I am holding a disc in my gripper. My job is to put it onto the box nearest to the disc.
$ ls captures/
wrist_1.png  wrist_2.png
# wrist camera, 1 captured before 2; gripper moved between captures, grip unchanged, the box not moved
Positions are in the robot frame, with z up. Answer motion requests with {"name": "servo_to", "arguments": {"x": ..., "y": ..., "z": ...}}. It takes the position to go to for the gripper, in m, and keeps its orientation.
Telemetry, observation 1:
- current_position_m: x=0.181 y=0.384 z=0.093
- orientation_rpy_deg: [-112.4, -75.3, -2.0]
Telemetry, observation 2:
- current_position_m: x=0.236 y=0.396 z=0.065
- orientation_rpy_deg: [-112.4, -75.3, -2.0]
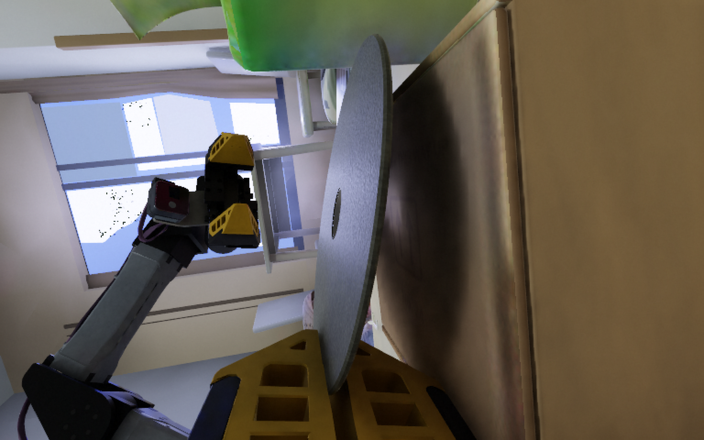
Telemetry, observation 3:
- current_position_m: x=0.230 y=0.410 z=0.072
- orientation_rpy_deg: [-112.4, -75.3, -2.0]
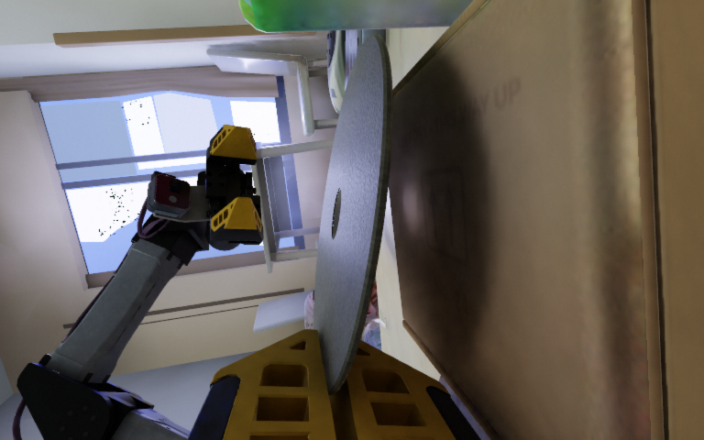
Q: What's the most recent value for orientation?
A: [-112.4, -75.3, -2.0]
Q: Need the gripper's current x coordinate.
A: 0.230 m
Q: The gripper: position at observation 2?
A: x=0.236 y=0.396 z=0.065
